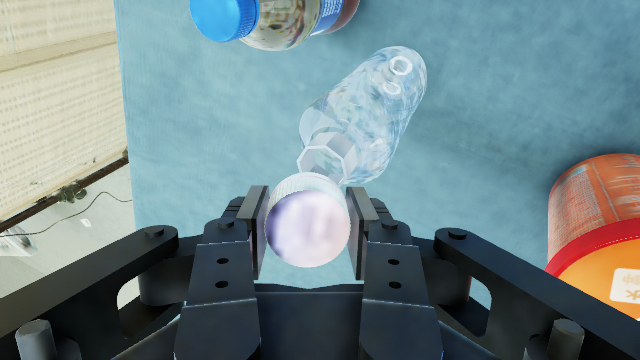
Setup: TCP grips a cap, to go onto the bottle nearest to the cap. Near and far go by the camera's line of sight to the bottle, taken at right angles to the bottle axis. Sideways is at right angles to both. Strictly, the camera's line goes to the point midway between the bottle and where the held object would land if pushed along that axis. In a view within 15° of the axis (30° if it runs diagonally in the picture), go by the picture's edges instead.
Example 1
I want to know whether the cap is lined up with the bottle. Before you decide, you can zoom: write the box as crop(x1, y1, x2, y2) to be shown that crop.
crop(260, 100, 440, 280)
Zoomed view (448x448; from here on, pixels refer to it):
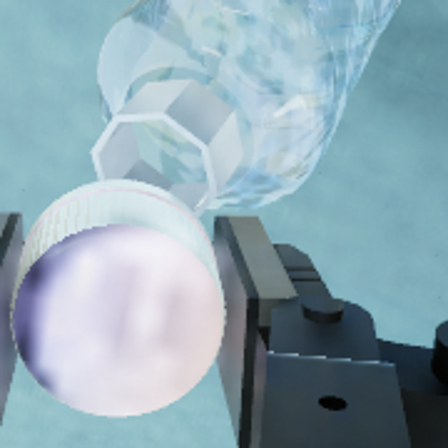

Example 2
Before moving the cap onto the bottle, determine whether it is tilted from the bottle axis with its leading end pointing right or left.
left

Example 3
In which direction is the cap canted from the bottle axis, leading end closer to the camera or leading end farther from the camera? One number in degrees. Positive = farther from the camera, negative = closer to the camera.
+25
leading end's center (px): (118, 273)
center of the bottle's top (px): (153, 172)
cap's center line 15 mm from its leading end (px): (118, 310)
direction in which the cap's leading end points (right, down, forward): [-0.03, -0.30, 0.95]
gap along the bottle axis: 33.2 mm
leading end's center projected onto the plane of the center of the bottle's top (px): (187, 179)
